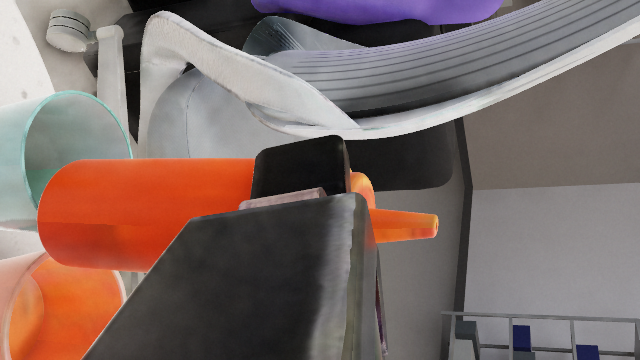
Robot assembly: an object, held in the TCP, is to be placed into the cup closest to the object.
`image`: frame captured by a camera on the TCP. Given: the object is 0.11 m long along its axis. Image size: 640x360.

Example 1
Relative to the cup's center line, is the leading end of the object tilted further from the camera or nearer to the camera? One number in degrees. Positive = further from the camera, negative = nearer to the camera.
1
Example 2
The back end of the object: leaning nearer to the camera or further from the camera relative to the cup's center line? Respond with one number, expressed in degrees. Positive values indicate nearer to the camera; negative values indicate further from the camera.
1
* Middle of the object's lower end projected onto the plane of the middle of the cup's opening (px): (72, 212)
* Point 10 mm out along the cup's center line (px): (108, 162)
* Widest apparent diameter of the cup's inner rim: 141 px
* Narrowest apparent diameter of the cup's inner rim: 106 px
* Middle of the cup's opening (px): (84, 164)
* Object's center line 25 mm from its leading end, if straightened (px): (145, 209)
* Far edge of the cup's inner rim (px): (132, 163)
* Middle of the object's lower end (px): (80, 212)
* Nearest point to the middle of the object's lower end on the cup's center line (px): (92, 163)
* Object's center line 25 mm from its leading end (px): (144, 221)
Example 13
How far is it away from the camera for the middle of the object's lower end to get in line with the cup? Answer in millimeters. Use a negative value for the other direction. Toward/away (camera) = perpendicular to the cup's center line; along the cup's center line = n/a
6
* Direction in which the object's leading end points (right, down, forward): [-0.92, -0.08, 0.38]
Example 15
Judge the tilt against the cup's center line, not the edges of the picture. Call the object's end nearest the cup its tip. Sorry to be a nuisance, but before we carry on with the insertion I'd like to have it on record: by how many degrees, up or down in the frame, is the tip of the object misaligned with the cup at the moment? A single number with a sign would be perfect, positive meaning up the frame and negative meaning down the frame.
+8°
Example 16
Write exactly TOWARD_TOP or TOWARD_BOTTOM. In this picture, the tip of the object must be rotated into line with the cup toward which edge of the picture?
TOWARD_BOTTOM
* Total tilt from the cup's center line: 8 degrees
